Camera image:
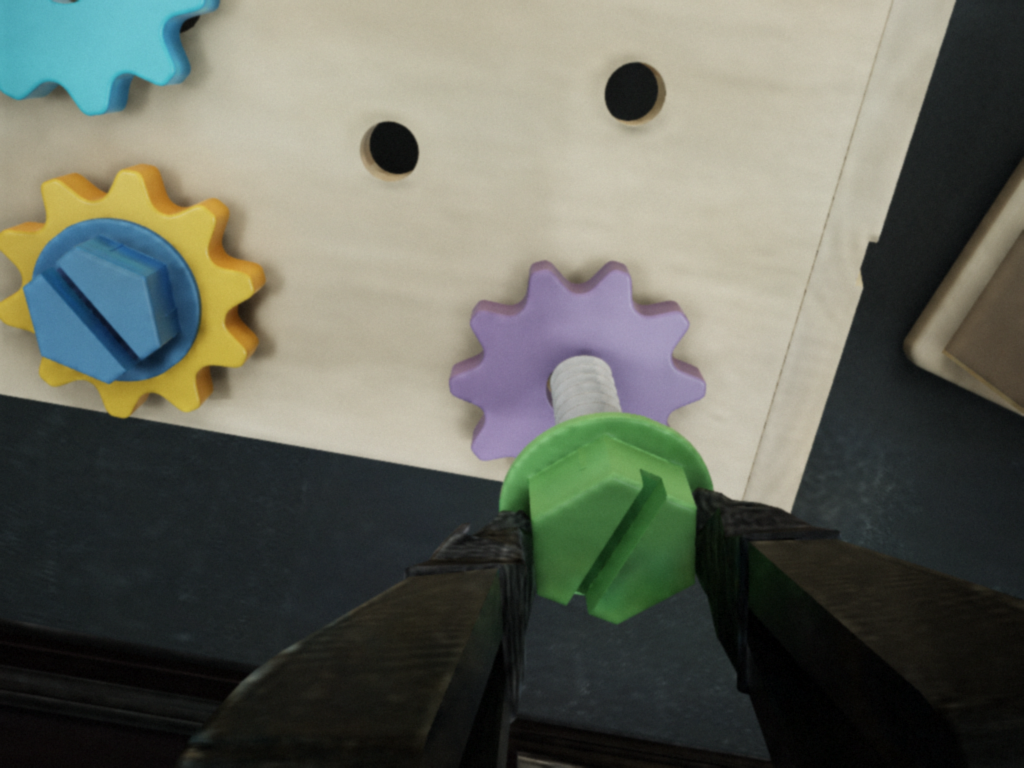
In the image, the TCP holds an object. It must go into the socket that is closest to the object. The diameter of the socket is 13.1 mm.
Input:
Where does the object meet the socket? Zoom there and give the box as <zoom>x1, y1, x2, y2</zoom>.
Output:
<zoom>430, 270, 680, 520</zoom>
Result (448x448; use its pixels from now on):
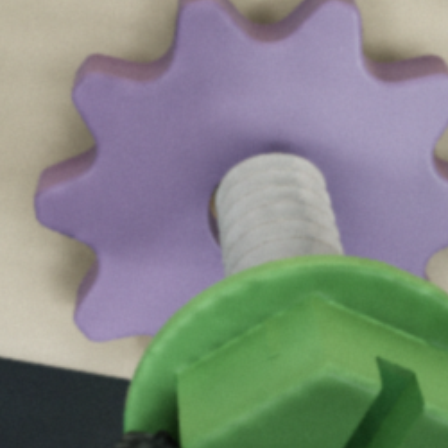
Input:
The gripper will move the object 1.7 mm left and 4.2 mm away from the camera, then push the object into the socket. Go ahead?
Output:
No. Swing the object's rear end 7° toward the camera, pivoting on its leading end. Then make that move, and guide it straight in.
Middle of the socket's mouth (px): (264, 214)
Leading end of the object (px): (276, 191)
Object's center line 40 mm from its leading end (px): (314, 381)
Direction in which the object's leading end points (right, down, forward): [-0.02, -0.45, 0.89]
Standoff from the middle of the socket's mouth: 4.1 mm
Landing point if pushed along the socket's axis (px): (274, 179)
